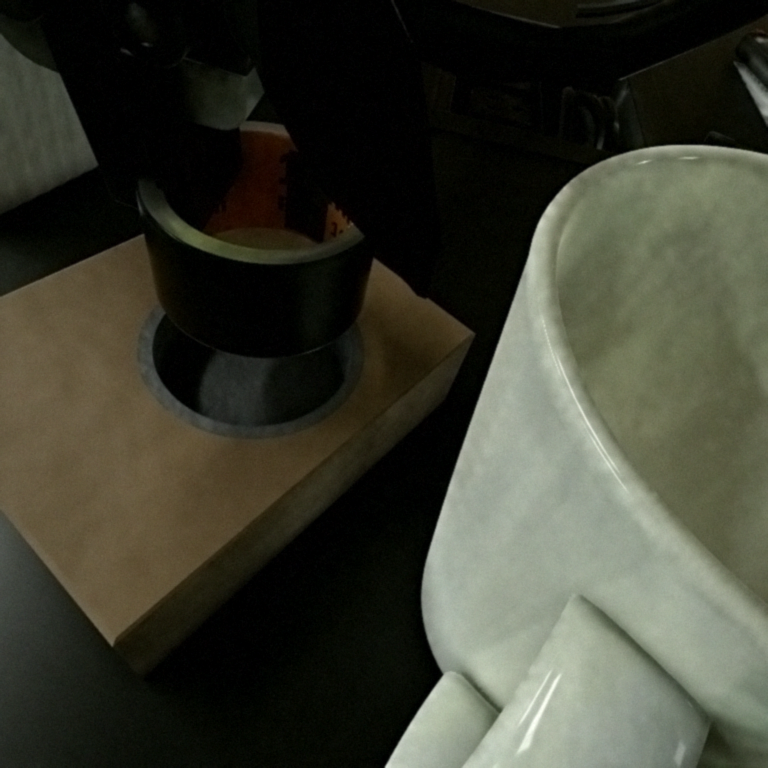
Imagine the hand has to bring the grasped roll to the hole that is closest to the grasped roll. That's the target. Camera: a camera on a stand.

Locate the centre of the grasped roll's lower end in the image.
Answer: (264, 280)
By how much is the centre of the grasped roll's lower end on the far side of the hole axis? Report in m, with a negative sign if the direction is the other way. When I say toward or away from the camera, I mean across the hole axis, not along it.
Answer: 0.003
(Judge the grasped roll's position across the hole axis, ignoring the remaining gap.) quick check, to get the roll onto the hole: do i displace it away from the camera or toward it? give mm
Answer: toward the camera, 3 mm
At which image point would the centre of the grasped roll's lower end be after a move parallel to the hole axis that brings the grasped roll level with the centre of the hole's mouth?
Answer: (263, 334)
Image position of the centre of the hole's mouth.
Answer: (255, 343)
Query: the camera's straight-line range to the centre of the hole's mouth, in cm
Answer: 14.8 cm
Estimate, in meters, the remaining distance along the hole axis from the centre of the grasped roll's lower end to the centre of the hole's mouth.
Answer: 0.019 m
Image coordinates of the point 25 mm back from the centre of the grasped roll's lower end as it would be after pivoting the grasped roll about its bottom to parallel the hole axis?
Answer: (266, 188)
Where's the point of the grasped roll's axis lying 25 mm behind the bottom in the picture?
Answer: (267, 188)
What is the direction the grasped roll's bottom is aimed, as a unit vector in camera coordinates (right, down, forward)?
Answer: [-0.19, 0.59, 0.79]
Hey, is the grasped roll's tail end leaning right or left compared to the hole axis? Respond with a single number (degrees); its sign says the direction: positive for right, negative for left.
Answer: 1
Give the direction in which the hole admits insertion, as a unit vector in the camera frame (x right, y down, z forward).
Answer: [-0.18, 0.58, 0.79]
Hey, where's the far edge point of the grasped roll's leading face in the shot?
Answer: (264, 215)
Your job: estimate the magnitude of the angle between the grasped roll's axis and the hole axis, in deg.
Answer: 1°
